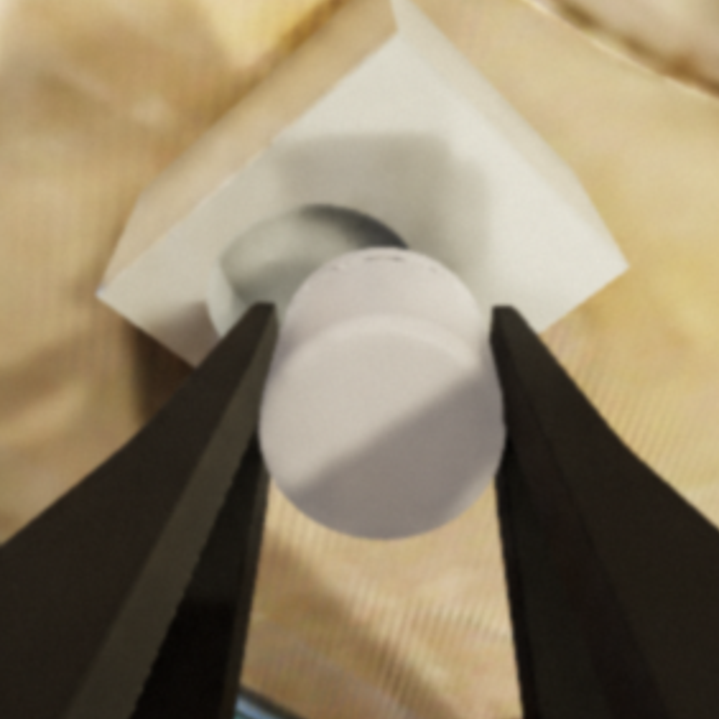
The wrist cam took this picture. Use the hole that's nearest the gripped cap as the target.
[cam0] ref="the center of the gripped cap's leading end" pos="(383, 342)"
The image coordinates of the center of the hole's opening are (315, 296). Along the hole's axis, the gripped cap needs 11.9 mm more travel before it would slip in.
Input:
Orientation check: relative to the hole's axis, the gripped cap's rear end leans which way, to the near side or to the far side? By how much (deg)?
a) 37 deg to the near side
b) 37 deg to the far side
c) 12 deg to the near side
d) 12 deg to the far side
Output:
c

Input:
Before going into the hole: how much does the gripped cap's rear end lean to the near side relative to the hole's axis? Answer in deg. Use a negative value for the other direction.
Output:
12

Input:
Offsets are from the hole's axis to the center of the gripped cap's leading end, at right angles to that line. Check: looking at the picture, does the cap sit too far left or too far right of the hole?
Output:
Too far right

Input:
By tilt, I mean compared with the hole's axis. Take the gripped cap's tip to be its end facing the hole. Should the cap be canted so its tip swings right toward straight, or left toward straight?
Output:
Left
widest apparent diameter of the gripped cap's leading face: 203 px
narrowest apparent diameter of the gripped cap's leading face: 186 px
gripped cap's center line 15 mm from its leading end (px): (382, 403)
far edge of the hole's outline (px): (319, 379)
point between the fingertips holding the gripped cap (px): (383, 337)
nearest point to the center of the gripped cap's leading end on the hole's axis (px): (314, 348)
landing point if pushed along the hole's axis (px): (378, 291)
